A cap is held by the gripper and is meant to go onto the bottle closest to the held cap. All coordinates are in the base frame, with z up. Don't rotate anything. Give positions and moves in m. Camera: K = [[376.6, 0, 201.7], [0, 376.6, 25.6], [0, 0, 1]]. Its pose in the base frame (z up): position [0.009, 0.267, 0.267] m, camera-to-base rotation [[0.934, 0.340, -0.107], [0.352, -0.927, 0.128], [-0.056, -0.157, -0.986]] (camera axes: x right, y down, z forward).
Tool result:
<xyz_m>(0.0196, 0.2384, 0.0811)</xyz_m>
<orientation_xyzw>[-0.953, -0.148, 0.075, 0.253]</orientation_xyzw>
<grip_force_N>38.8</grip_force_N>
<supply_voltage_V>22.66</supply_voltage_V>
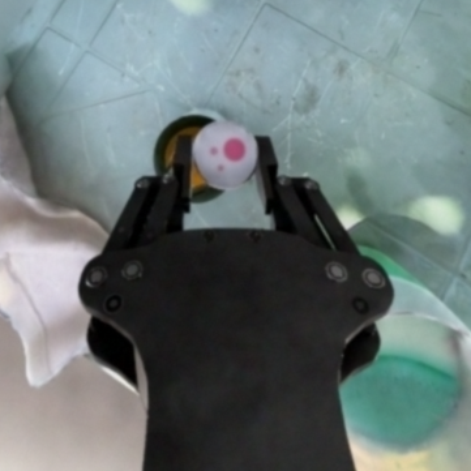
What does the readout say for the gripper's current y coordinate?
0.2384
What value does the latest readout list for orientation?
[-0.953, -0.148, 0.075, 0.253]
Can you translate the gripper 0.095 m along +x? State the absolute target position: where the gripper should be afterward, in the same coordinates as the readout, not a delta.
(0.1146, 0.2384, 0.0811)
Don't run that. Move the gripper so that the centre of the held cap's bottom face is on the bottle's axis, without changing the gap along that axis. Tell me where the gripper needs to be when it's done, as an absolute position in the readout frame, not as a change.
(0.0081, 0.2221, 0.0811)
